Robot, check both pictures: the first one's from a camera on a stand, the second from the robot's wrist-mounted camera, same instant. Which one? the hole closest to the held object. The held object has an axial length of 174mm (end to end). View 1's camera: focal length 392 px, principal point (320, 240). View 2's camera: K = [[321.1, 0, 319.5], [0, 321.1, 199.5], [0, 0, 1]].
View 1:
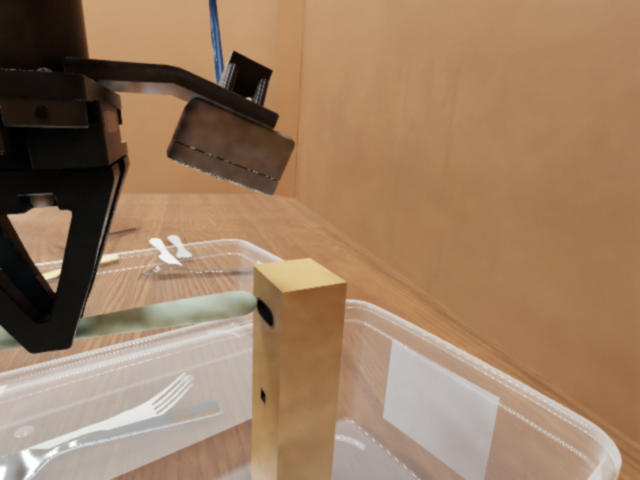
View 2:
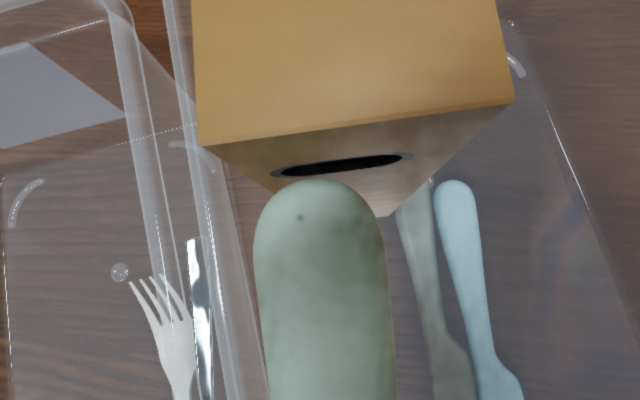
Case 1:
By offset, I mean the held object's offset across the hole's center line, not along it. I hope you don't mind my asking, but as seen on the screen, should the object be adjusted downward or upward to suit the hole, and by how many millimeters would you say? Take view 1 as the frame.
Downward, 7.0 mm

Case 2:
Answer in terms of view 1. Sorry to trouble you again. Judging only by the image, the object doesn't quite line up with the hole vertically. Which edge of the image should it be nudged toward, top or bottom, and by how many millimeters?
Bottom, 7.0 mm

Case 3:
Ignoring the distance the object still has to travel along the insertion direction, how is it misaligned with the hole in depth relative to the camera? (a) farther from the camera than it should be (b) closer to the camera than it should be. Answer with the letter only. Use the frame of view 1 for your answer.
a
